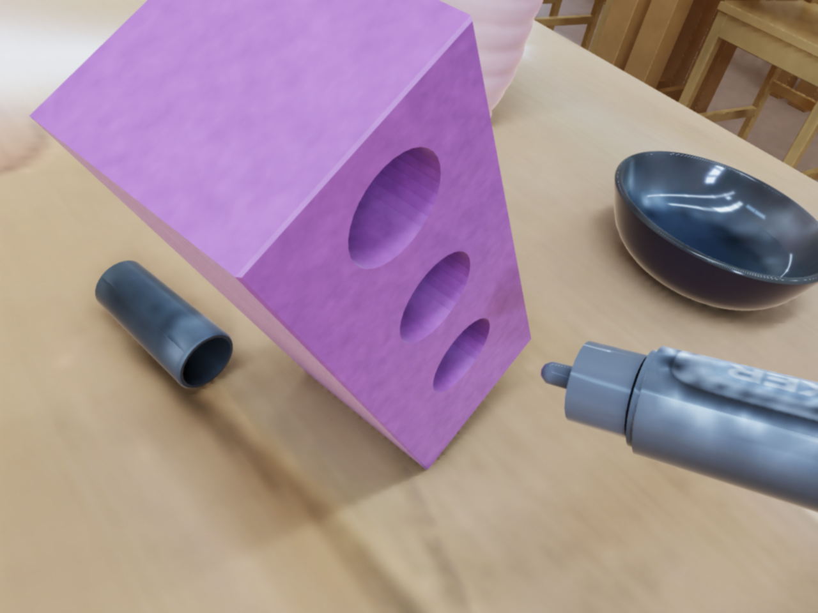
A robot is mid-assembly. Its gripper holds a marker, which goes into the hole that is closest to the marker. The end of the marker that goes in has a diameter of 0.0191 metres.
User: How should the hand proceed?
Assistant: Swing the marker's back end 18° down in the image and 6° away from the camera, pivoting on its leading end. Then guide it straight in.
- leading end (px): x=541, y=370
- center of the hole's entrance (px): x=436, y=298
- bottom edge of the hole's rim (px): x=405, y=342
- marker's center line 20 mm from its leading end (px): x=651, y=400
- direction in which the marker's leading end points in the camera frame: [-0.84, -0.21, 0.49]
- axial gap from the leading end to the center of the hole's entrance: 25.4 mm
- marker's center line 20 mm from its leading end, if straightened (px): x=637, y=435
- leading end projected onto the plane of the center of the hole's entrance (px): x=435, y=297
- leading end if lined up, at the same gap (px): x=541, y=370
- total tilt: 19°
